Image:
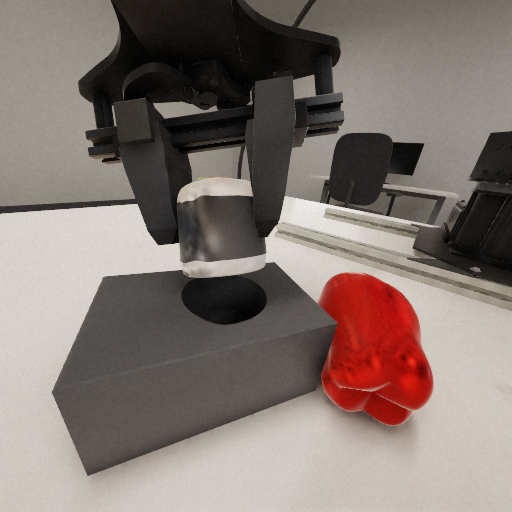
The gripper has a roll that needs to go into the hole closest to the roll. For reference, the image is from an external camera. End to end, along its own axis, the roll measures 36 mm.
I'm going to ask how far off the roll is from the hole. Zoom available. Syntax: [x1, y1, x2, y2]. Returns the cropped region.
[130, 150, 390, 410]
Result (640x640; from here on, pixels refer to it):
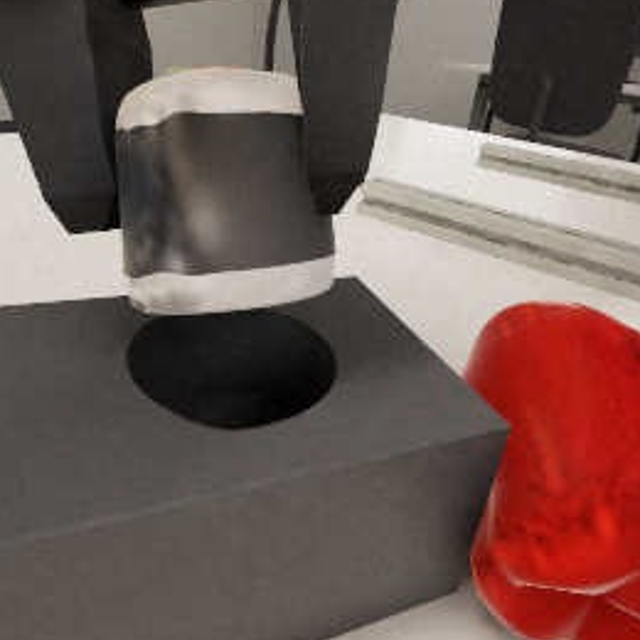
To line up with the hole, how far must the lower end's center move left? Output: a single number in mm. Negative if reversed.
-0.1
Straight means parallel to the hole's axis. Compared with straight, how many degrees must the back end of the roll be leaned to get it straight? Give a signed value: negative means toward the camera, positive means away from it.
-20.2°
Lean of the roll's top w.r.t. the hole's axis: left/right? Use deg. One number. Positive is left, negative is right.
9.2
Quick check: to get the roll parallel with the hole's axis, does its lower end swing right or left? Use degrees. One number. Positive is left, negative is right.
9.2
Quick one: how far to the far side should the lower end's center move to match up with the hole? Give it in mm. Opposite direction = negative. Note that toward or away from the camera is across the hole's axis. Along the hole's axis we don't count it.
0.5
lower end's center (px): (234, 296)
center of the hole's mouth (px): (231, 354)
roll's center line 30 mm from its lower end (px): (214, 117)
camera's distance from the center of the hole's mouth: 9.7 cm
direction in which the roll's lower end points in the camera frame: [0.10, 0.99, 0.09]
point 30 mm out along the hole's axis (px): (240, 195)
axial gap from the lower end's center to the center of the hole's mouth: 12.3 mm
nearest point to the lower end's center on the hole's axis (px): (234, 294)
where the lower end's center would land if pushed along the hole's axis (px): (230, 356)
